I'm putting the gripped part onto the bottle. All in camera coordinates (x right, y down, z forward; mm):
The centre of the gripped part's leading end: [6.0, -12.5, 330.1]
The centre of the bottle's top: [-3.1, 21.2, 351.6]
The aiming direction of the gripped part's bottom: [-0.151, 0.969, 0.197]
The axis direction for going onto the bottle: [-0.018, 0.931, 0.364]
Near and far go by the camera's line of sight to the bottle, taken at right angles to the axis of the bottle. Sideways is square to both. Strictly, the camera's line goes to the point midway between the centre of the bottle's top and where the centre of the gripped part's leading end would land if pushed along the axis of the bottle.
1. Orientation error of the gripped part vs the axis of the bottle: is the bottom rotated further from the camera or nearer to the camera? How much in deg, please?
Nearer, 9.9°
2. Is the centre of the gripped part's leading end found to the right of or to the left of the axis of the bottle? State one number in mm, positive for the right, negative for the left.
8.5
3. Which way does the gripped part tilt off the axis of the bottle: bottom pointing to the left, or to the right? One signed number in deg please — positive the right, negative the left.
-7.5
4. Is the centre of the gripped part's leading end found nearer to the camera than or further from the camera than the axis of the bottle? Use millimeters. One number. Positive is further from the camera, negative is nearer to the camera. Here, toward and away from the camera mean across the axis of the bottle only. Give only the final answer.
-7.6
